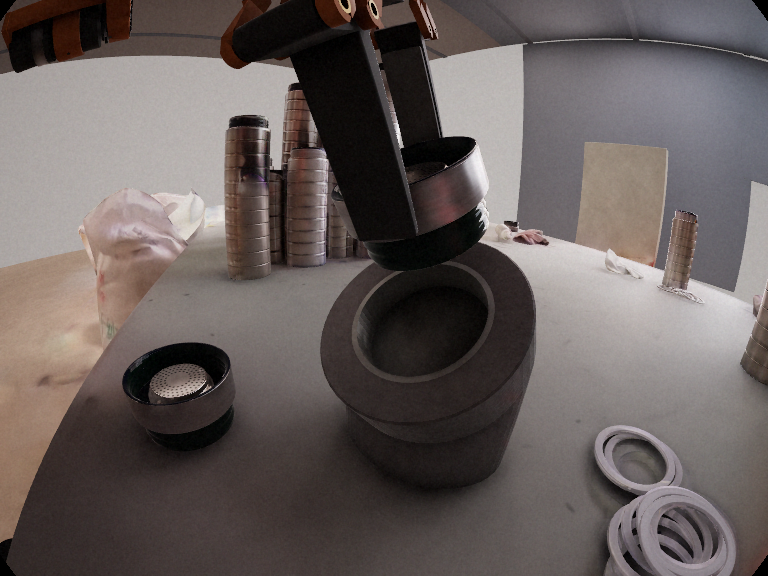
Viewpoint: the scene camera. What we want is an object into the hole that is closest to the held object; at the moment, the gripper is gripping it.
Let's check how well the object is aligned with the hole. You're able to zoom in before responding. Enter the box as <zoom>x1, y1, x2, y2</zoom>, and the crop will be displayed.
<zoom>250, 100, 620, 470</zoom>
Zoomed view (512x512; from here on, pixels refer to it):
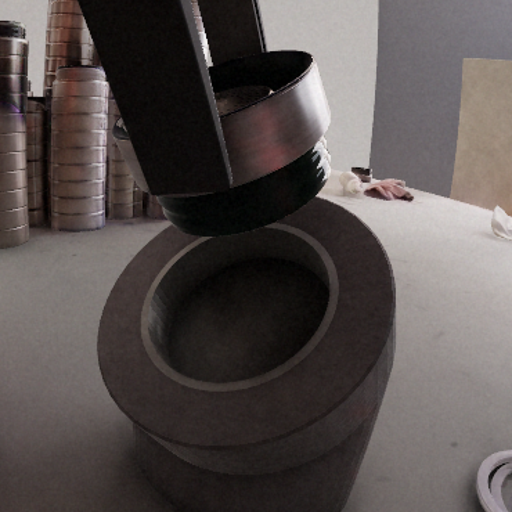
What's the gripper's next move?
Tilt the object's rear end 10° to the near side, pivoting on its leading end. Move the object 0.0184 m left and 0.0315 m to the near side. Then guide it straight in.
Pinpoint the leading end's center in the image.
x=247, y=185
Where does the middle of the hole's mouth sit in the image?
x=234, y=296
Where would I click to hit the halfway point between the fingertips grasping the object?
x=229, y=148
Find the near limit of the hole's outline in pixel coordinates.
x=261, y=374
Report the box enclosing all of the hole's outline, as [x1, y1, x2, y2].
[148, 227, 329, 382]
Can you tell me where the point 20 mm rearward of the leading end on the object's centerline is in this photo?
x=228, y=134
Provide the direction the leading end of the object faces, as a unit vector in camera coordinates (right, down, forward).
[0.37, 0.76, 0.54]
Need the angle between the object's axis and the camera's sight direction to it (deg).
63
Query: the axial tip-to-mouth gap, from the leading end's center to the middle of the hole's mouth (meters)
0.0151
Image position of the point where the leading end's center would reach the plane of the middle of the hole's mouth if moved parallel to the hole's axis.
x=258, y=215
